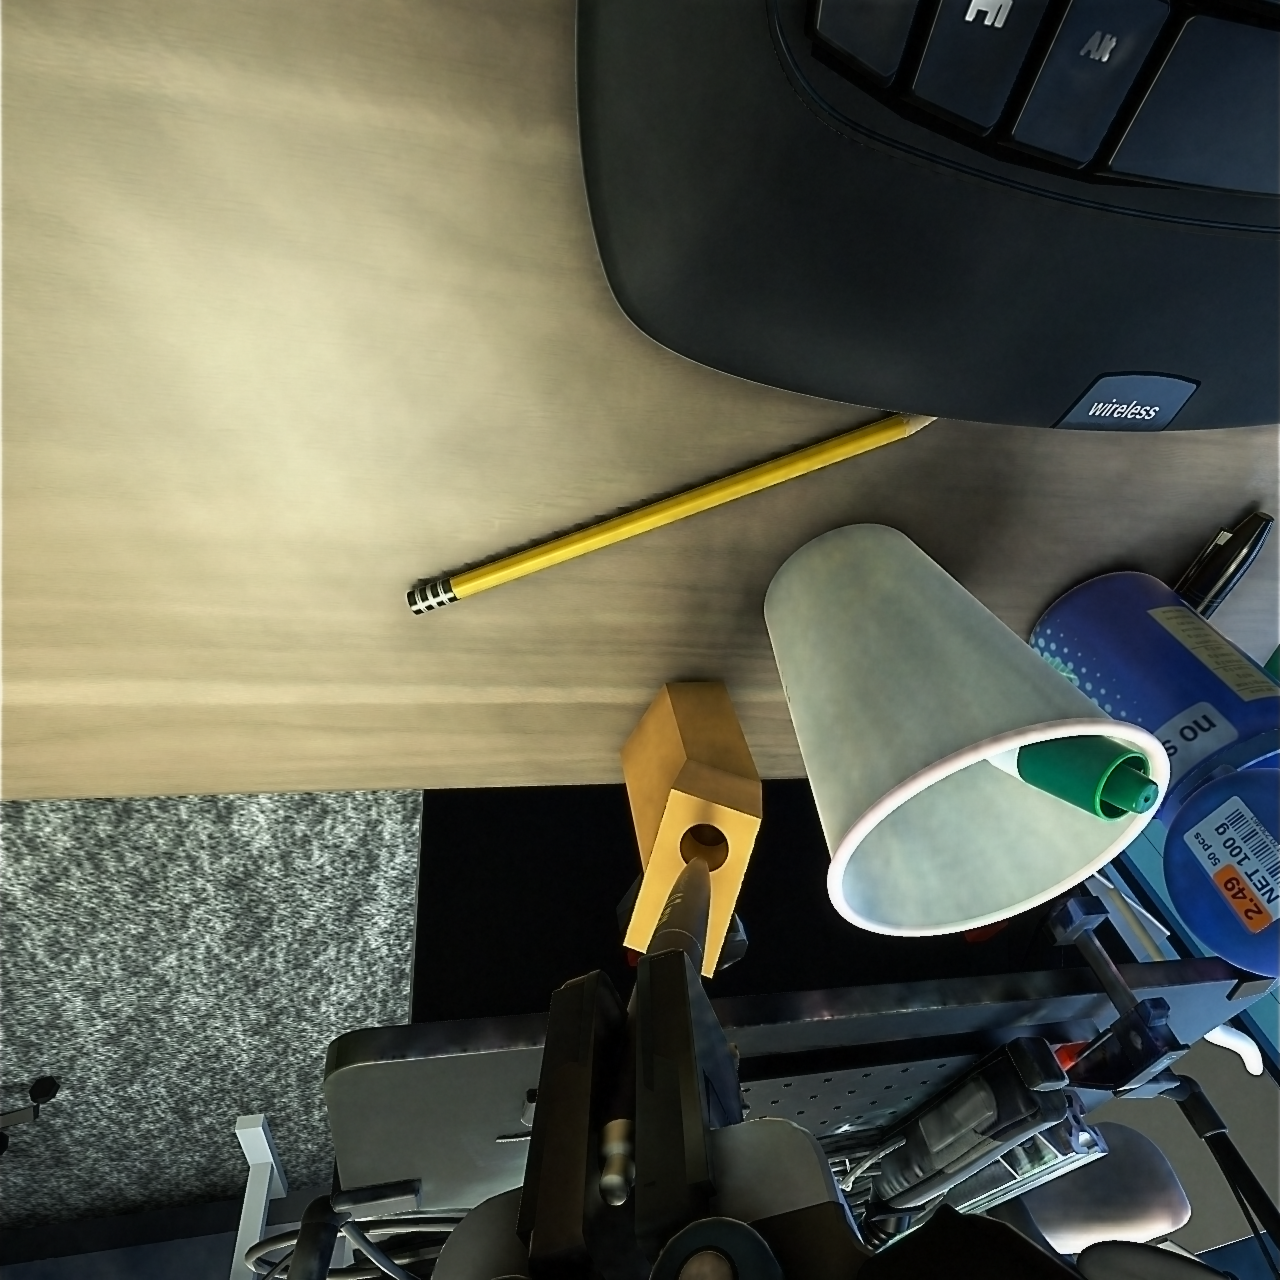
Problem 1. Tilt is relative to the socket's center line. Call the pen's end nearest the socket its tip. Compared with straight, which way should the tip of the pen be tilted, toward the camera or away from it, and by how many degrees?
Toward the camera, 3.9°
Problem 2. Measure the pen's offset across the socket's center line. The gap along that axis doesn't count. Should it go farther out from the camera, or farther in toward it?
Farther in toward the camera, 5.0 mm.
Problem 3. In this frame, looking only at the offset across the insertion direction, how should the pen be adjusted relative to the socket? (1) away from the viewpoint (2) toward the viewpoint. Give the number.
2
